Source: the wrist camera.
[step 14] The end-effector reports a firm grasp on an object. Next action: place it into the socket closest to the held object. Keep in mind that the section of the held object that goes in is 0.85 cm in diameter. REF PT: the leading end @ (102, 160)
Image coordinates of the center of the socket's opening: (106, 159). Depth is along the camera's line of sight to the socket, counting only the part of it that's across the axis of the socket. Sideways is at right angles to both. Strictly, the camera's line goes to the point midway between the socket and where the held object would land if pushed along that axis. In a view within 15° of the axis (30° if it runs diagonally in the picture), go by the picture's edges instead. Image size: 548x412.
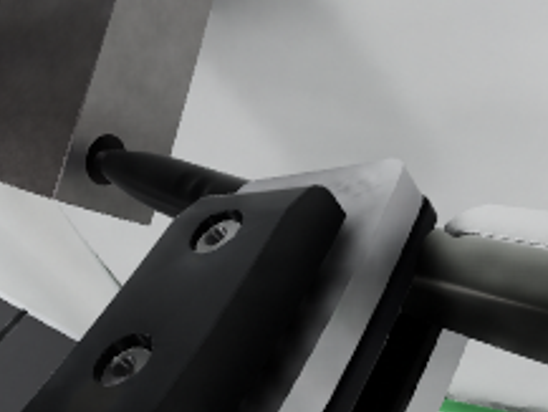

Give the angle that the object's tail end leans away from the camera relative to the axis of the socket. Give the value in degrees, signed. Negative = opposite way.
-17

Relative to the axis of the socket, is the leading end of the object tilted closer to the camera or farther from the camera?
Farther

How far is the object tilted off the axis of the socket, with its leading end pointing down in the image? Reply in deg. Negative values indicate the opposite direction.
-4

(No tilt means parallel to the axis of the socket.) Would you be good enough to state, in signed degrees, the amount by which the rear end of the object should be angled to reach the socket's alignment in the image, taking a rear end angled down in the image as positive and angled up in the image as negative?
-4°

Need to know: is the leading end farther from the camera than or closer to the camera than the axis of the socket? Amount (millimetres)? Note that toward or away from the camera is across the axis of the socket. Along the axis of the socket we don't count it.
1.9 mm closer

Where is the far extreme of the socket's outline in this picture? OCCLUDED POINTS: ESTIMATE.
(125, 164)

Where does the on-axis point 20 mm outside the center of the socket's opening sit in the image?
(185, 176)

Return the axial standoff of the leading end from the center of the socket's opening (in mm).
1.3

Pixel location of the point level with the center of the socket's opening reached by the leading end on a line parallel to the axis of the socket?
(98, 159)

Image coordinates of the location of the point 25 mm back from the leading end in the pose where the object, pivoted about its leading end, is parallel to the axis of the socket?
(205, 182)
